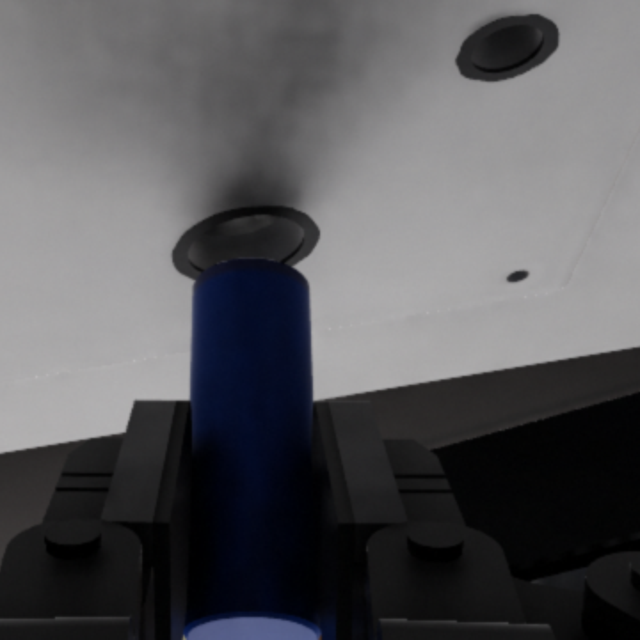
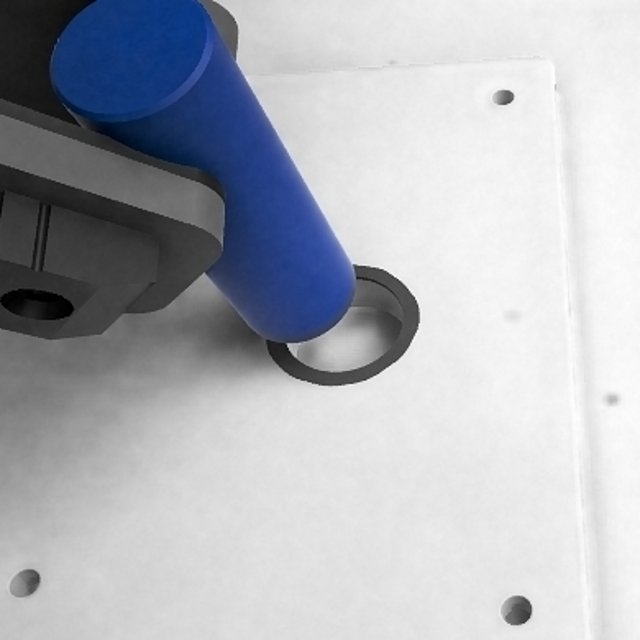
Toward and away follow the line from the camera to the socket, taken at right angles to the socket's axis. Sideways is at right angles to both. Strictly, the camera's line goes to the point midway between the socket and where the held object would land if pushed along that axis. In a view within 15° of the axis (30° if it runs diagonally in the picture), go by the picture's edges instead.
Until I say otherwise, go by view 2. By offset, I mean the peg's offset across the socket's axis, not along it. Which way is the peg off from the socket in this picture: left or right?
left

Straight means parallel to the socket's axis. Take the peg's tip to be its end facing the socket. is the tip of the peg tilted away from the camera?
yes

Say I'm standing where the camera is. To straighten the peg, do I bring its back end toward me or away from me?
Away

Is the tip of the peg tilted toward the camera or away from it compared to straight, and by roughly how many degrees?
Away from the camera, 8°

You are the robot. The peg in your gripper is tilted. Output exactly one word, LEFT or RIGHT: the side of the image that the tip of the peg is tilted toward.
RIGHT

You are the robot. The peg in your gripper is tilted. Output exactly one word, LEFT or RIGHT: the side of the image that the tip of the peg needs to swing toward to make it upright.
LEFT

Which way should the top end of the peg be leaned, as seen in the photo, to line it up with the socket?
Right
